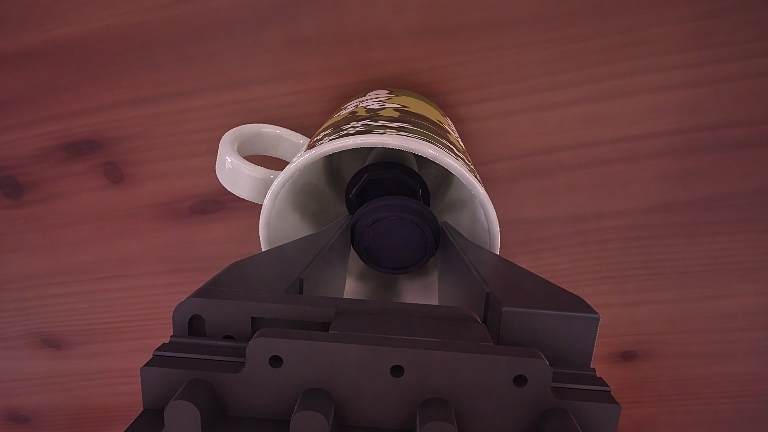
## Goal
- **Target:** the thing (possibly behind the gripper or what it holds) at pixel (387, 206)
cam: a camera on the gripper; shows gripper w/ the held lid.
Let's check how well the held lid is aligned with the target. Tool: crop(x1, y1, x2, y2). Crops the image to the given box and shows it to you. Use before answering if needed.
crop(290, 130, 480, 320)
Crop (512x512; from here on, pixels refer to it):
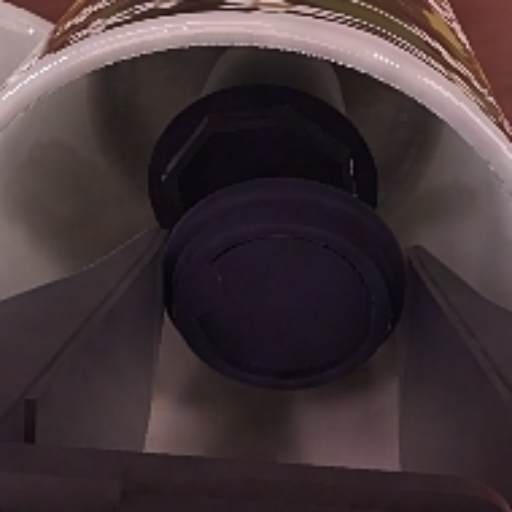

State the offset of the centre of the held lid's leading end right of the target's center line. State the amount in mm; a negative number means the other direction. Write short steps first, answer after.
Leading end at (283, 280), target at (261, 205)
Gap along the axis ≈ 10.0 mm
Pushed straight on, it lands at (286, 243)
Its miss has a component of 28.4 px right
Scale that way ≈ 6.56 px/mm
Offset = 28.4 / 6.56 = 4.3 mm
Answer: +4.3

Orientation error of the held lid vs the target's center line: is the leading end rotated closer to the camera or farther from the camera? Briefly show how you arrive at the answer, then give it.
If it were straight, the held lid would be seen about 35° from end-on
It's seen about 38° from end-on
Its back end leans 38 - 35 = 3° farther from the camera, so its leading end points closer to the camera
Answer: closer

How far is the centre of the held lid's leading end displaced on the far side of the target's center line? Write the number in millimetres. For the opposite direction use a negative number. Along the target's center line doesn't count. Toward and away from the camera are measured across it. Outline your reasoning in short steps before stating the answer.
Leading end at (283, 280), target at (261, 205)
Gap along the axis ≈ 10.0 mm
Pushed straight on, it lands at (286, 243)
Its miss has a component of 35.5 px farther from the camera
Scale that way ≈ 5.59 px/mm
Offset = 35.5 / 5.59 = 6.4 mm
Answer: +6.4
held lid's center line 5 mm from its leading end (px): (282, 302)
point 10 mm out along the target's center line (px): (257, 241)
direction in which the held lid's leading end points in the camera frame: [0.06, -0.58, 0.81]
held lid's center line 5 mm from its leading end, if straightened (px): (282, 300)
